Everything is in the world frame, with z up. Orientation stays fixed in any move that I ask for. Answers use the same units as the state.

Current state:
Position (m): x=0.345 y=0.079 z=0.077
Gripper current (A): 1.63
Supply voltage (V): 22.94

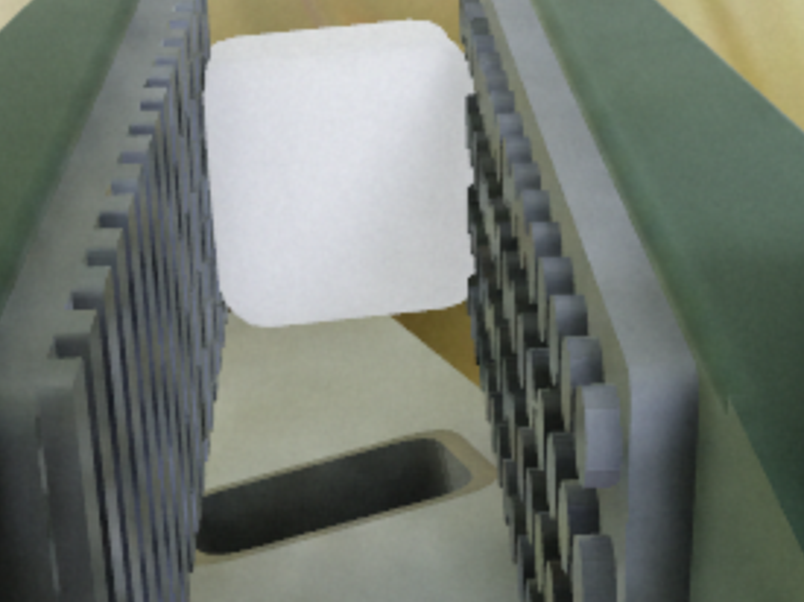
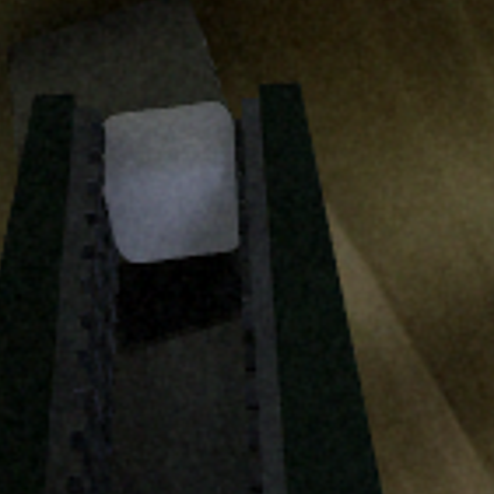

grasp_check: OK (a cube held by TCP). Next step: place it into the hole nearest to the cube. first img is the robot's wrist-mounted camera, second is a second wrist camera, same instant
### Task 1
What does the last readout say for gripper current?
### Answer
1.63 A
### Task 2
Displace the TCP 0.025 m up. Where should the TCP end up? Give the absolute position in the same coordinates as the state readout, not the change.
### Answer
x=0.345 y=0.079 z=0.102
